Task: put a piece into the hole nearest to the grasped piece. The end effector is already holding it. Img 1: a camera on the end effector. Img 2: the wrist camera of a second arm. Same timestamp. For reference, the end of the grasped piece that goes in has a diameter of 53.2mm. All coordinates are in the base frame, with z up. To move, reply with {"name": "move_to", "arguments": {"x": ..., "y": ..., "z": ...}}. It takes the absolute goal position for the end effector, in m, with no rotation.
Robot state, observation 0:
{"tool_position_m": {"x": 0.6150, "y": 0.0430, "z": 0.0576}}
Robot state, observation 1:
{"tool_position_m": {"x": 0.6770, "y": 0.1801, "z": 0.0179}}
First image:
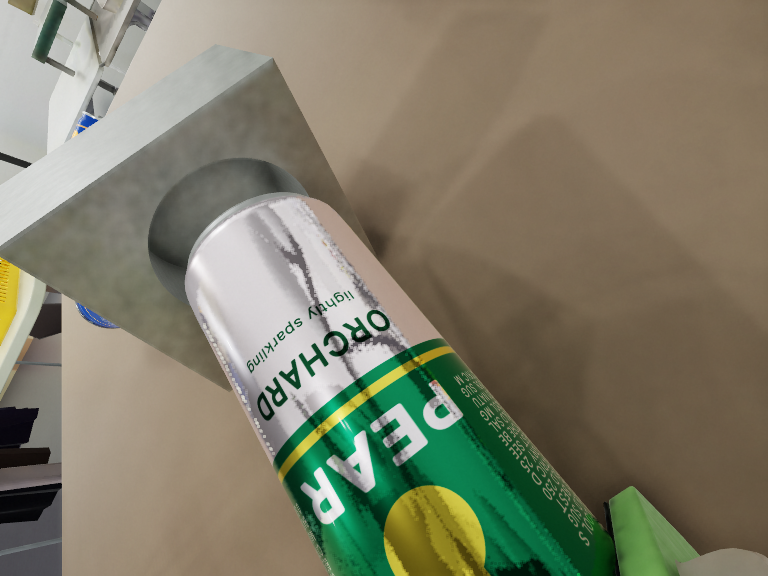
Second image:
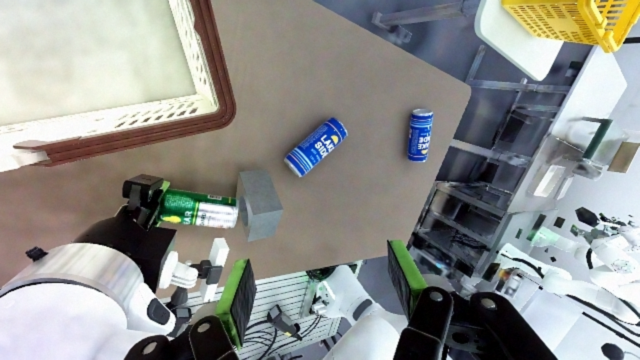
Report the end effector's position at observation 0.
{"x": 0.6150, "y": 0.0430, "z": 0.0576}
